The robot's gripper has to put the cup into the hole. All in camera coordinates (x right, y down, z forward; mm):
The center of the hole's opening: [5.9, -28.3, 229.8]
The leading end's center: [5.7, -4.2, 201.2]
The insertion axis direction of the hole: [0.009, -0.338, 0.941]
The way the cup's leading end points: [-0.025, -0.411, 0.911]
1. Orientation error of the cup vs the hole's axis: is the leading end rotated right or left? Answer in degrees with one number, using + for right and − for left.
-2
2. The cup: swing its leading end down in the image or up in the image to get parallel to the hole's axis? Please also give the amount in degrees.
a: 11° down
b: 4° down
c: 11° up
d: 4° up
b
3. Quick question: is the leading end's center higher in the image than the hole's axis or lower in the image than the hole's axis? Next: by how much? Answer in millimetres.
13.1 mm lower
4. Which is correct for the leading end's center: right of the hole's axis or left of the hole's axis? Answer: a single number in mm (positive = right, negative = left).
0.2
